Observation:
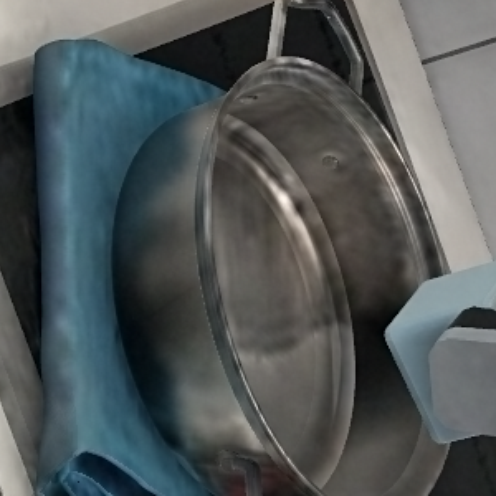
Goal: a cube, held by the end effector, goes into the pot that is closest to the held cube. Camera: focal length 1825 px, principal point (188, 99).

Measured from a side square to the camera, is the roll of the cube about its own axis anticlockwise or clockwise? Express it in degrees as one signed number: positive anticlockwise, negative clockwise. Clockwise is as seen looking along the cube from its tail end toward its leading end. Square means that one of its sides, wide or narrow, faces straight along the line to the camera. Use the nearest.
20.1
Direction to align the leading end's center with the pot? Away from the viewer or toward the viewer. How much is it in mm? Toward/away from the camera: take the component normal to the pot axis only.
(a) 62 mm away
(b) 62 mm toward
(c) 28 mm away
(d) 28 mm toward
c
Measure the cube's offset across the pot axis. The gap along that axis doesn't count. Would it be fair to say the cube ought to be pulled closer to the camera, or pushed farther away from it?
pushed
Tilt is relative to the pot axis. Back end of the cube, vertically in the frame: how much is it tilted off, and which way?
2.2°, up
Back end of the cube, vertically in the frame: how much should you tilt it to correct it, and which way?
2.2°, down
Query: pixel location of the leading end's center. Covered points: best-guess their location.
(426, 362)
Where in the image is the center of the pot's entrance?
(342, 283)
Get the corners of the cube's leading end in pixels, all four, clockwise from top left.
(420, 280), (471, 389), (432, 448), (378, 333)
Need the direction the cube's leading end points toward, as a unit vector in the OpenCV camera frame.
[-0.79, 0.30, 0.53]
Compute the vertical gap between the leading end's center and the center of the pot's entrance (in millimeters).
29 mm
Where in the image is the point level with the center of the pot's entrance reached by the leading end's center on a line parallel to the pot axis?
(297, 390)
